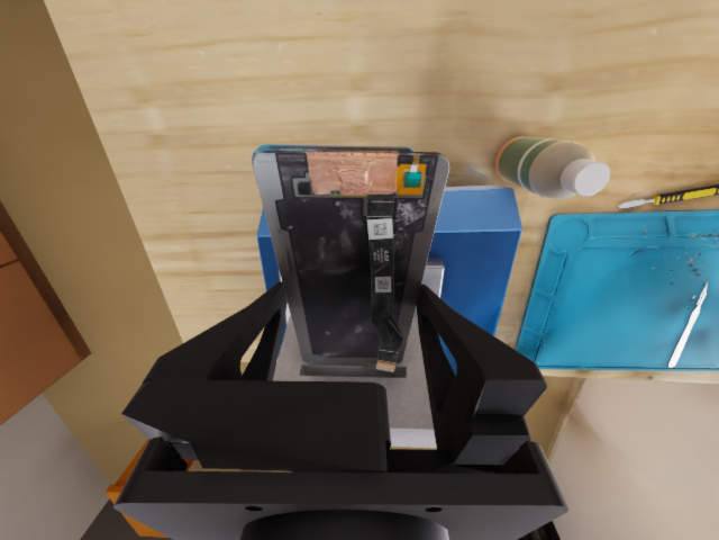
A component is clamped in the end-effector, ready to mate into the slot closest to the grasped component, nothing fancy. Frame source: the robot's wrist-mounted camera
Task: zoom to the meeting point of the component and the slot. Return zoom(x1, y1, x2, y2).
zoom(230, 50, 630, 450)
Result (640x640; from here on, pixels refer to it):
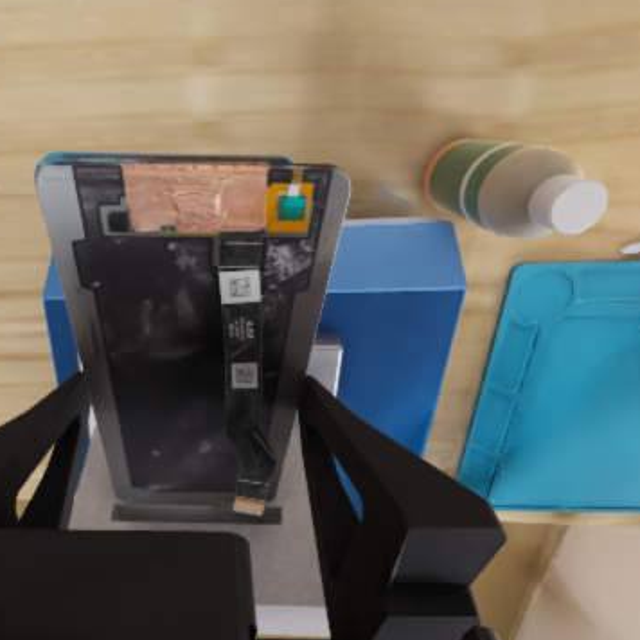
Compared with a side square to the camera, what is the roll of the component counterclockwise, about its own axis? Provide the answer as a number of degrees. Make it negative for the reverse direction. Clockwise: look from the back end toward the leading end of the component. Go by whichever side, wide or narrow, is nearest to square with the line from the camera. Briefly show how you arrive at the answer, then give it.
Across its leading end, its midline runs from [120, 499] to [268, 501]
Square to the camera, that would run from [120, 500] to [268, 499]
So it's rolled about 1° clockwise
So: -1
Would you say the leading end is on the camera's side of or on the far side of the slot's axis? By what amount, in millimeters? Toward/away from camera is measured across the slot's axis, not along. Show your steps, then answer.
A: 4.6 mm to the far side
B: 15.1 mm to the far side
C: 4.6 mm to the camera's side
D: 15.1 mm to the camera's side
Leading end at [194, 500], slot at [195, 514]
Gap along the axis ≈ 4.7 mm
Pushed straight in, it lands at [195, 504]
Its miss has a component of 9.3 px away from the camera
Scale that way ≈ 2.0 px/mm
Offset = 9.3 / 2.0 = 4.6 mm
So: A
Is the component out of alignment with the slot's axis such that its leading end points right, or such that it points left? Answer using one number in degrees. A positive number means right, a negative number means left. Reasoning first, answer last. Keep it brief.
Leading end at [194, 500]
50 mm back along its center line: [194, 437]
If it were straight, that would be at [185, 437]
The difference has a component of 9.5 px right
At about 2.57 px/mm, that's 9.5 / 2.57 = 3.7 mm
Its back end leans asin(3.7 / 50) = 4° that way, so its leading end points left
So: -4
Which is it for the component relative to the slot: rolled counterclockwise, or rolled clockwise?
counterclockwise
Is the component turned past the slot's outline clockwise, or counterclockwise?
counterclockwise
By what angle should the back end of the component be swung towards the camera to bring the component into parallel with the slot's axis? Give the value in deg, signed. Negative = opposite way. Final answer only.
-1
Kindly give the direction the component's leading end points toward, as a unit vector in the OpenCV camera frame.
[-0.02, 0.71, 0.70]
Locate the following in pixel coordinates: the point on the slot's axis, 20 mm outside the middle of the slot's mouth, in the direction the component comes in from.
[192, 492]
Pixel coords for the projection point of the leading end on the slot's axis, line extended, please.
[195, 509]
